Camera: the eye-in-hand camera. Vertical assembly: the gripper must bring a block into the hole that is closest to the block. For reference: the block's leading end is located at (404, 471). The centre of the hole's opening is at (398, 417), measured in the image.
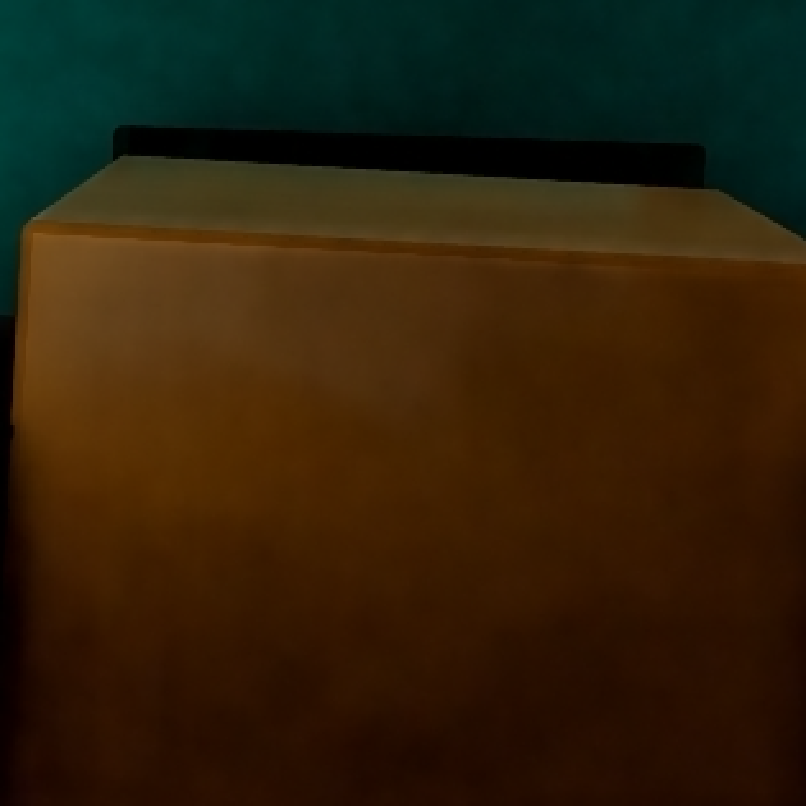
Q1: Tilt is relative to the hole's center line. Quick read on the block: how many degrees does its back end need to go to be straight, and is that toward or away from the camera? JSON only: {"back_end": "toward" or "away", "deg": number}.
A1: {"back_end": "away", "deg": 10}
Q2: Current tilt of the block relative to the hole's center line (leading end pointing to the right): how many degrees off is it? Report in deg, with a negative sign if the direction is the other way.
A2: +2
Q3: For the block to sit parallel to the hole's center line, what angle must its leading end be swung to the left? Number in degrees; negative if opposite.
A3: +2
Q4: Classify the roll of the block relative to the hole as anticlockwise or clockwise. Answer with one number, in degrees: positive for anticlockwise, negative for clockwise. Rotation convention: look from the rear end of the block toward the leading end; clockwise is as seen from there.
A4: -1
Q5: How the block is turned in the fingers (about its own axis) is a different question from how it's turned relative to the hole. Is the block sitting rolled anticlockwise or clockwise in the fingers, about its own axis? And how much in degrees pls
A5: Clockwise, 1°
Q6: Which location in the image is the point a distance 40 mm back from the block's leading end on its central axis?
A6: (413, 659)
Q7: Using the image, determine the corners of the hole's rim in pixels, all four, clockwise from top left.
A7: (113, 125), (708, 144), (666, 690), (100, 678)
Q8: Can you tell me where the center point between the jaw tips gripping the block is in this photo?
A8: (413, 433)
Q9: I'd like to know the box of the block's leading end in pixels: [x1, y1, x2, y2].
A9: [86, 153, 728, 788]
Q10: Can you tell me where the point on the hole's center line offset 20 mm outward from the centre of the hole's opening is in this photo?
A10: (421, 532)
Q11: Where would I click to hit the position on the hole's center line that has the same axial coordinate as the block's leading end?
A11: (408, 466)
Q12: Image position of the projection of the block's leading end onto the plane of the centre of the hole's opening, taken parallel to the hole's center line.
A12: (395, 421)
